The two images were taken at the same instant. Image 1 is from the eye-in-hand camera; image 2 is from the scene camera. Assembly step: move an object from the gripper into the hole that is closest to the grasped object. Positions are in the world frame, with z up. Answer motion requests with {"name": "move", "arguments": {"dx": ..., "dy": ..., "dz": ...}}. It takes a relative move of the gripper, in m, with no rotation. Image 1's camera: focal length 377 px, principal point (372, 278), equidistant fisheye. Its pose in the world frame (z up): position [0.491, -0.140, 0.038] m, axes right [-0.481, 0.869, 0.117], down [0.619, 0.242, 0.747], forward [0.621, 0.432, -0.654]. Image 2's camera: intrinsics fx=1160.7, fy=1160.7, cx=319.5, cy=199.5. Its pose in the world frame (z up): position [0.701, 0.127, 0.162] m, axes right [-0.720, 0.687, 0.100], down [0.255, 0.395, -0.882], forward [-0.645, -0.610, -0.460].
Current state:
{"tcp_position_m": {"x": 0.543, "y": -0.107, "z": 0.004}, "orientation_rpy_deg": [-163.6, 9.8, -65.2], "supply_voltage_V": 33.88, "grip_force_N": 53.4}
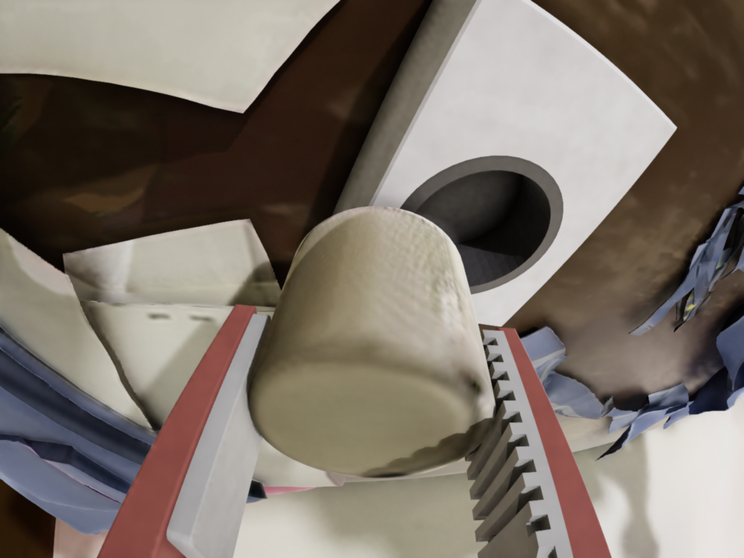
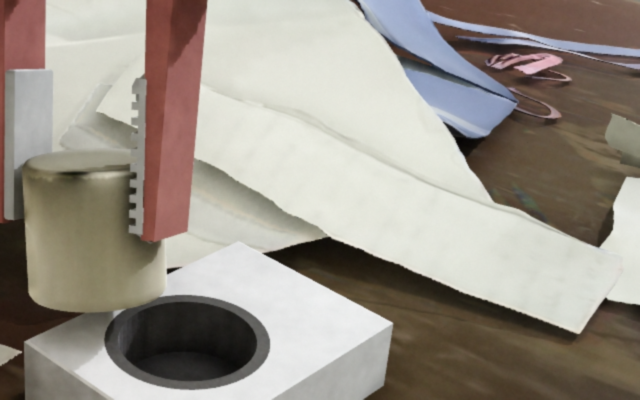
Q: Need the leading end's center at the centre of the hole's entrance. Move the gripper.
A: {"name": "move", "arguments": {"dx": -0.015, "dy": 0.022, "dz": -0.009}}

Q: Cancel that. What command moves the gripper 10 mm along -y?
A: {"name": "move", "arguments": {"dx": 0.000, "dy": -0.010, "dz": 0.000}}
